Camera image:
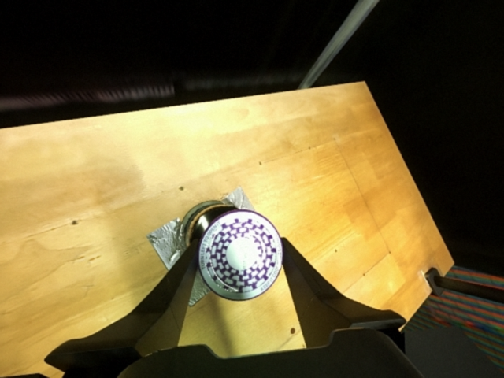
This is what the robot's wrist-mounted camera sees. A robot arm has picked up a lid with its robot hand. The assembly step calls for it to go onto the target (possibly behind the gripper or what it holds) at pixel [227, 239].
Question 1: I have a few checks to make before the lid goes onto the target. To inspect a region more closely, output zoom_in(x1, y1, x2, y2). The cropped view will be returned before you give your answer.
zoom_in(160, 170, 310, 320)
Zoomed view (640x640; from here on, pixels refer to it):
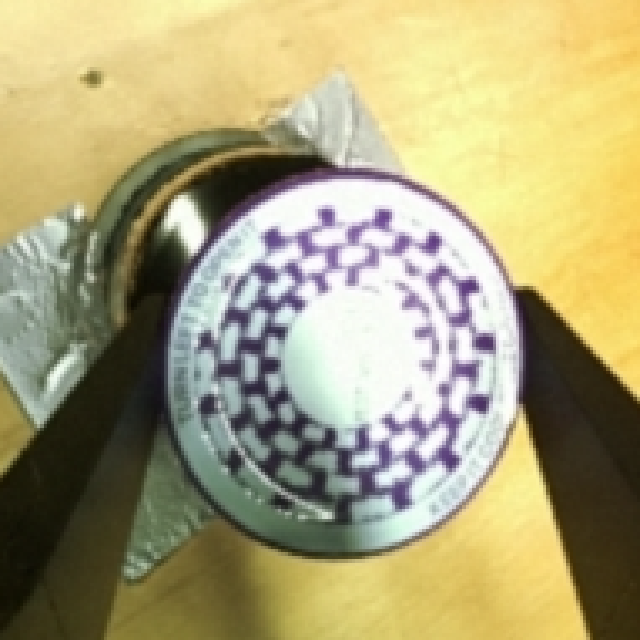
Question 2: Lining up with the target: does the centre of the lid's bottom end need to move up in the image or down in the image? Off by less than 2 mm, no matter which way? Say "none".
up
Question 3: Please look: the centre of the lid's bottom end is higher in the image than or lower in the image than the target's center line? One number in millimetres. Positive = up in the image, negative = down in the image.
-8.1
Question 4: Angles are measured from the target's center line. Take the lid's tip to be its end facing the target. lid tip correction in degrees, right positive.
-11
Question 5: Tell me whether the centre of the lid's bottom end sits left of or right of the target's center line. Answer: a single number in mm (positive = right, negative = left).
9.1
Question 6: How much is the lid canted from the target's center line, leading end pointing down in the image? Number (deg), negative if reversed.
-3
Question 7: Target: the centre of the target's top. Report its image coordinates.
(285, 297)
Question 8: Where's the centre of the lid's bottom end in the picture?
(346, 349)
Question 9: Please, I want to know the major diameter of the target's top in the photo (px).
307 px
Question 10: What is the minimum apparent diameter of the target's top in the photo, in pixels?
279 px
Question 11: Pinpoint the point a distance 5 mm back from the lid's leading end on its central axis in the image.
(348, 355)
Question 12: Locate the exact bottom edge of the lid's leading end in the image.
(343, 547)
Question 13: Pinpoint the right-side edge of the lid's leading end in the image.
(519, 346)
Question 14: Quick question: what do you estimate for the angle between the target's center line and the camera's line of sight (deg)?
11°
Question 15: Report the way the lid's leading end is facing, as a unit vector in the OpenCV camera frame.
[-0.13, 0.17, 0.98]
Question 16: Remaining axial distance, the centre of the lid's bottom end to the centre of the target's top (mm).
Can't tell exactly from nearly end-on: roughly 2 to 18 mm. A look from the side would help.
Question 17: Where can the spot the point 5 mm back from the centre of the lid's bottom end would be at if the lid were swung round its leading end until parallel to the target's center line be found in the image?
(353, 353)
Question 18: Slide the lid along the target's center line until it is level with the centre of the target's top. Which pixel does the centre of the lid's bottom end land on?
(327, 336)
